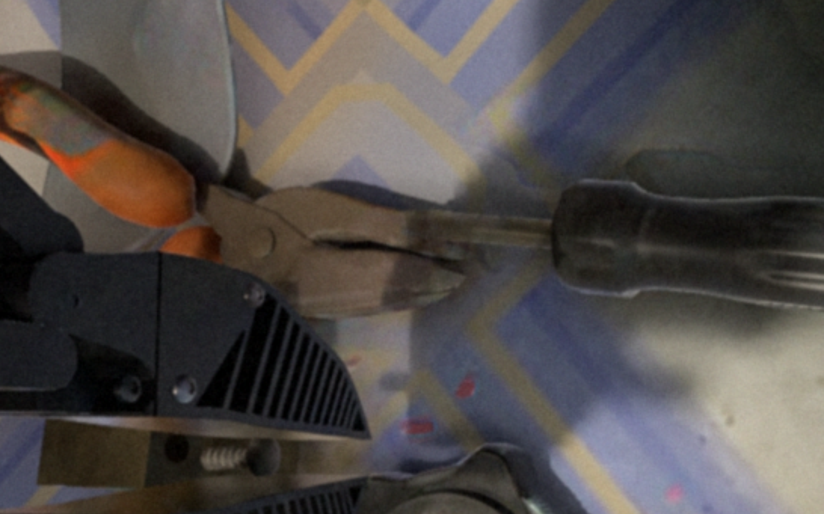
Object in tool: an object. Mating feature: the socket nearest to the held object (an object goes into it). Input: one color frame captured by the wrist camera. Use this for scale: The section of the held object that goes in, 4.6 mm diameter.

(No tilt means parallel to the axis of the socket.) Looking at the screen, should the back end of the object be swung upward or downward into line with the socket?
downward
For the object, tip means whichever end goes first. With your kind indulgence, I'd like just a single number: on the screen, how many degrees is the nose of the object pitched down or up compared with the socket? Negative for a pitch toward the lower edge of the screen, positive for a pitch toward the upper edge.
-3°
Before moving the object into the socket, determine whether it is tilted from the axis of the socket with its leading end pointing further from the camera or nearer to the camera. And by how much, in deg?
5° nearer
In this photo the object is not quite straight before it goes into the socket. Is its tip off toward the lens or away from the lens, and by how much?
Toward the lens, 5°
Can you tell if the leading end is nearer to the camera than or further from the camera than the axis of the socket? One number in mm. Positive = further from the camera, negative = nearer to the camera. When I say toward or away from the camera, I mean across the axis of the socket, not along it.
-5
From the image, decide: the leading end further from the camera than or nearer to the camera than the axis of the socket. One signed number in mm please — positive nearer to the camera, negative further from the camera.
5
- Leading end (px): (201, 459)
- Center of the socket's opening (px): (176, 448)
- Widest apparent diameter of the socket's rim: 30 px
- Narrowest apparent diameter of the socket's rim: 25 px
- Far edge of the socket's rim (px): (189, 448)
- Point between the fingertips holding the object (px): (303, 456)
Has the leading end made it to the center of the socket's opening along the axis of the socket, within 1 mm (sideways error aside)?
No
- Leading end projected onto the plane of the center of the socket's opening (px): (156, 458)
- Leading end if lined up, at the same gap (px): (220, 449)
